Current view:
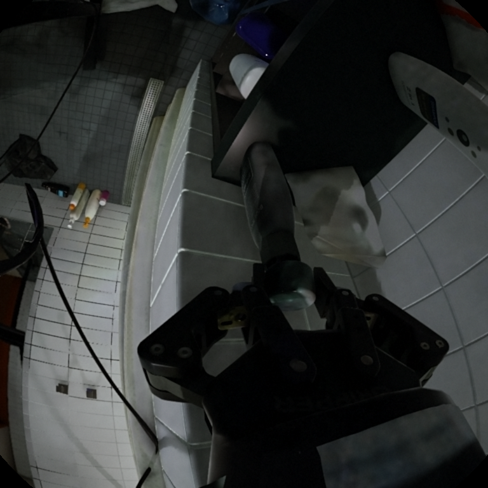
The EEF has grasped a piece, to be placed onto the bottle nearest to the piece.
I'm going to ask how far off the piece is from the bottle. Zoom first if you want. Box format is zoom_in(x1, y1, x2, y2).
zoom_in(220, 230, 320, 330)
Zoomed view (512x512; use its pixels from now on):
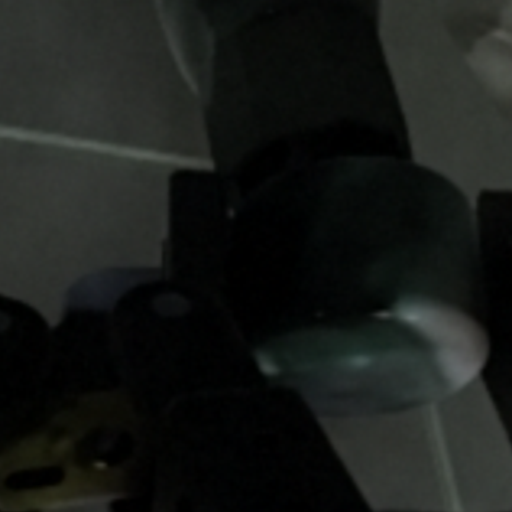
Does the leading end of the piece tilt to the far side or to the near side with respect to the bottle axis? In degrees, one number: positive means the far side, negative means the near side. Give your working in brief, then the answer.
If it were straight, the piece would be seen about 66° from end-on
It's seen about 59° from end-on
Its tail end leans 66 - 59 = 7° to the near side, so its leading end points to the far side
So: 7
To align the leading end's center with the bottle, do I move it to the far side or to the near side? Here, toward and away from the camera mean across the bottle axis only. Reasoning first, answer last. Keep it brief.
Leading end at (350, 222), bottle at (320, 174)
Gap along the axis ≈ 11.2 mm
Pushed straight on, it lands at (332, 155)
Its miss has a component of 15.5 px to the near side
Scale that way ≈ 3.06 px/mm
Offset = 15.5 / 3.06 = 5.1 mm
So: far side
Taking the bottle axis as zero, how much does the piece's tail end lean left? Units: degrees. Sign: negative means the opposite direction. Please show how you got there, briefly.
Leading end at (350, 222)
20 mm back along its center line: (358, 350)
If it were straight, that would be at (383, 352)
The difference has a component of 24.2 px left
At about 7.42 px/mm, that's 24.2 / 7.42 = 3.3 mm
Its tail end leans asin(3.3 / 20) = 9° that way, so its leading end points right
So: 9
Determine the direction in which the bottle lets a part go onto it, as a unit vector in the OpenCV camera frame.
[-0.14, -0.82, 0.56]
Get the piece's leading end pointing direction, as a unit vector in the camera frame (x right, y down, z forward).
[0.05, -0.78, 0.62]
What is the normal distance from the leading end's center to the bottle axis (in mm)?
5.7
